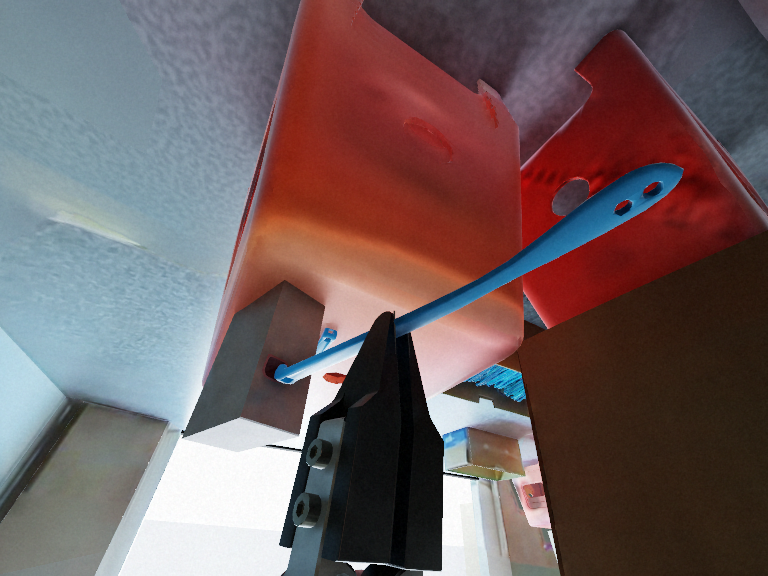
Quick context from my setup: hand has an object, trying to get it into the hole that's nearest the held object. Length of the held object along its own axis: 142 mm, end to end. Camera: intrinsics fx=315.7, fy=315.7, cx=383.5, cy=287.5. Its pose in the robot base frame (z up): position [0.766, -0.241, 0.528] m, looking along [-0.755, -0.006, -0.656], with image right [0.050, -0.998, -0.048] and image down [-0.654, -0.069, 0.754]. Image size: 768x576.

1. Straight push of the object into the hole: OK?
Not yet. Swing the object's rear end 3° down in the image and 2° farther from the camera, pivoting on its leading end. Move the object 4.2 mm up in the image and 0.7 mm closer to the camera. Then guide it straight in.

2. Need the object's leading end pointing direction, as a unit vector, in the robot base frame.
[-0.73, 0.68, 0.01]

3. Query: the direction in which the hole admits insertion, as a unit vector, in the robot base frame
[-0.69, 0.72, 0.00]

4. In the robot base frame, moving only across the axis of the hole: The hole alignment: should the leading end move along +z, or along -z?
-z

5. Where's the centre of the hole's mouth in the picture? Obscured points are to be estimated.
(275, 369)

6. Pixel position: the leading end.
(282, 376)

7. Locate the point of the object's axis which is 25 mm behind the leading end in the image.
(316, 358)

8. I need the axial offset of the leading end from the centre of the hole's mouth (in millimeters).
1.3

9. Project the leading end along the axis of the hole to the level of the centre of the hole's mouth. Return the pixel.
(280, 377)
